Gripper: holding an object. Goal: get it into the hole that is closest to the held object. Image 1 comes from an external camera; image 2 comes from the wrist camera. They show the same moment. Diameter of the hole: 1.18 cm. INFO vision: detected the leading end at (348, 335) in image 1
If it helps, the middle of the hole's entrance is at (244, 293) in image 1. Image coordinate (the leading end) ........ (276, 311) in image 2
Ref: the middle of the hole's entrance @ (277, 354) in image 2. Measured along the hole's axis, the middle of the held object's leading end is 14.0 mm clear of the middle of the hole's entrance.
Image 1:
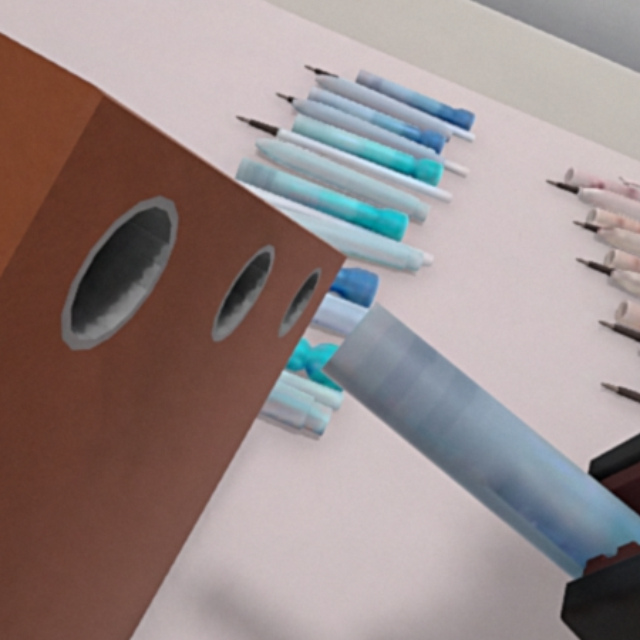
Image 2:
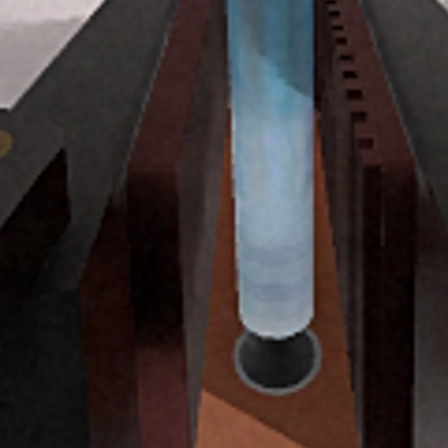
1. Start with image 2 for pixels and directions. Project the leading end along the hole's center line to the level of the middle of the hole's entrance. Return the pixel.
(277, 369)
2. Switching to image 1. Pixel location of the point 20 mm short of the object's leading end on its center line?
(479, 443)
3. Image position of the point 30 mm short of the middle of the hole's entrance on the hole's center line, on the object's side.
(457, 419)
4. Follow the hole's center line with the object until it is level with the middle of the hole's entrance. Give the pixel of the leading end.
(249, 277)
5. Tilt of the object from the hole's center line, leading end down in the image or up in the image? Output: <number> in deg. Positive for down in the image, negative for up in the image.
-9
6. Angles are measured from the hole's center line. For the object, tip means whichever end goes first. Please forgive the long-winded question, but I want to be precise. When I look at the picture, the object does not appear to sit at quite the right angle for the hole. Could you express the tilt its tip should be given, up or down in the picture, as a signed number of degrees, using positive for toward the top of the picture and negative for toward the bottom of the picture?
-9°
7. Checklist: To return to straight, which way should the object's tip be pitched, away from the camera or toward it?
The tip should be pitched 7° away from the camera.
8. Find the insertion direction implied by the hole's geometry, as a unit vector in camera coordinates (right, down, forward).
[-0.86, -0.49, 0.14]
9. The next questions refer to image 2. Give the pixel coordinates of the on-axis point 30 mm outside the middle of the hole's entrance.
(273, 221)
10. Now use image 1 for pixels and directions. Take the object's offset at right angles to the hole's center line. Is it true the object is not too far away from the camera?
Yes
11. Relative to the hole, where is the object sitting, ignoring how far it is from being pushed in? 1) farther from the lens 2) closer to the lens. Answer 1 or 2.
2
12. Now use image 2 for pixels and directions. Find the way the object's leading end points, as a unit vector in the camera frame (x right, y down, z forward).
[0.02, 0.91, 0.40]
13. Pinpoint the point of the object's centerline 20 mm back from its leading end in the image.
(273, 196)
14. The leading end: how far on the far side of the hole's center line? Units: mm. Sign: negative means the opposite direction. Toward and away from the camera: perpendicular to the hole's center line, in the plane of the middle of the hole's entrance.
-2.6
